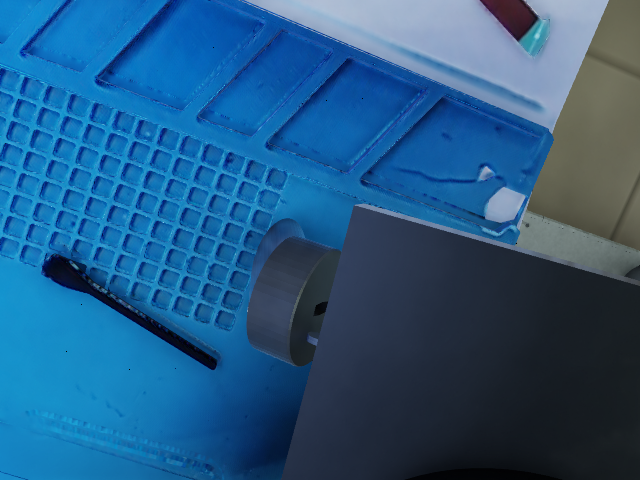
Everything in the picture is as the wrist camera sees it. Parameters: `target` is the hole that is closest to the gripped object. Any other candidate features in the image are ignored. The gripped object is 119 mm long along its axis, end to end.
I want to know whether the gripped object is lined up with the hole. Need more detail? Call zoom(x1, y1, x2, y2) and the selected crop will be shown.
zoom(230, 280, 350, 400)
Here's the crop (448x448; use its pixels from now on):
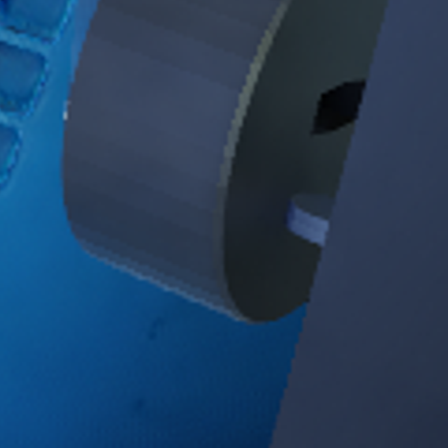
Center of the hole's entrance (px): (339, 106)
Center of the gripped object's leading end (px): (293, 207)
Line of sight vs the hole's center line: 69.4 degrees
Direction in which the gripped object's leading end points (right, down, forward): [-0.89, -0.28, 0.37]
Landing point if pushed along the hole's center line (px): (289, 205)
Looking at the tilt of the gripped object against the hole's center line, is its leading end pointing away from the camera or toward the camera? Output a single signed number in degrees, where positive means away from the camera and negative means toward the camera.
-0.9
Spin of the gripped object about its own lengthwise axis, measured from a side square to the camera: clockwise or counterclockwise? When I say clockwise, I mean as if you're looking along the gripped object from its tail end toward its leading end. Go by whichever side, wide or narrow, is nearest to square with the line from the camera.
Counterclockwise
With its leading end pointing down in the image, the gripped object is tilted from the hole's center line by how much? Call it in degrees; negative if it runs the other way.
0.6
